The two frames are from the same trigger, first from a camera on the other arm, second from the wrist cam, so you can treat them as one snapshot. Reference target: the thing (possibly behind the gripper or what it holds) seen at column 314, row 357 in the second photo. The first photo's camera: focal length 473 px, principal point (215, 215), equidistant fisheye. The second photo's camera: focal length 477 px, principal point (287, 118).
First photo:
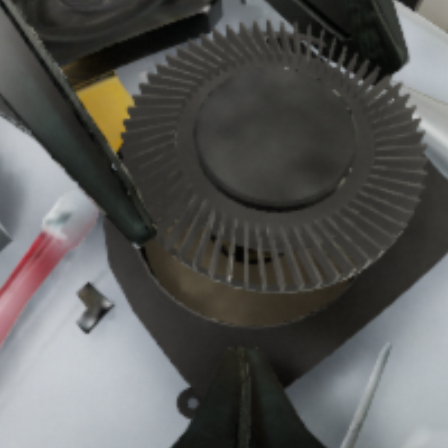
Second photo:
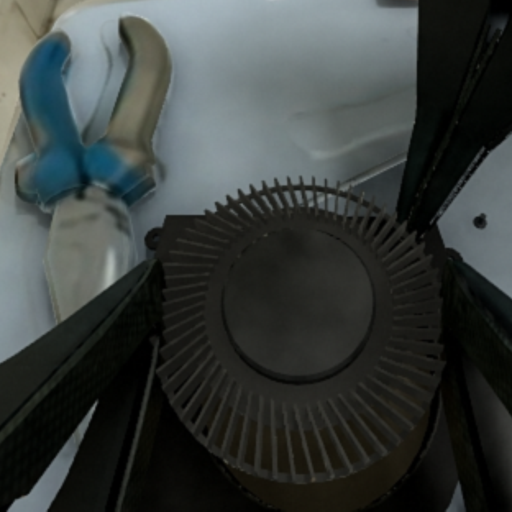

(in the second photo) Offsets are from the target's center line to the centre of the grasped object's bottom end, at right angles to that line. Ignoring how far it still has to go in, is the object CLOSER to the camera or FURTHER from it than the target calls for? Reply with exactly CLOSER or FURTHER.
FURTHER
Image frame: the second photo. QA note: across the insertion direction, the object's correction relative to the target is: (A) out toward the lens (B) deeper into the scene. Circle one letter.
A
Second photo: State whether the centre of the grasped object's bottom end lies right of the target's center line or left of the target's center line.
Left
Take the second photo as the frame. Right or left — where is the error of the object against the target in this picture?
Left
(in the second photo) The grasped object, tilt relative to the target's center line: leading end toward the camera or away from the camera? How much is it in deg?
Toward, 2°
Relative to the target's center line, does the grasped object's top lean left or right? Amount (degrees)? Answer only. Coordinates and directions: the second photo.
Right, 1°
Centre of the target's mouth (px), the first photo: (254, 204)
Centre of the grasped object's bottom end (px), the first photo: (275, 143)
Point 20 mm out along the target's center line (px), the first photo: (255, 163)
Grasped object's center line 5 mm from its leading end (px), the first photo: (276, 129)
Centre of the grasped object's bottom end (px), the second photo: (298, 304)
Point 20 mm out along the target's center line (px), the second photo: (312, 331)
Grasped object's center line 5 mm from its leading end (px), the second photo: (297, 294)
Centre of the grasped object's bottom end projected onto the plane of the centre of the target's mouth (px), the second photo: (302, 346)
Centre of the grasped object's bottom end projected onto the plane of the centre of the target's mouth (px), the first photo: (269, 206)
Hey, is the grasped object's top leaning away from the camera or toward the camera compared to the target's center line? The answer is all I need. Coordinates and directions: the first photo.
Toward
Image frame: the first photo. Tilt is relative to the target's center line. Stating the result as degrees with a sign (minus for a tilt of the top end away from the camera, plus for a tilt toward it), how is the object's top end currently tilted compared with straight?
+2°
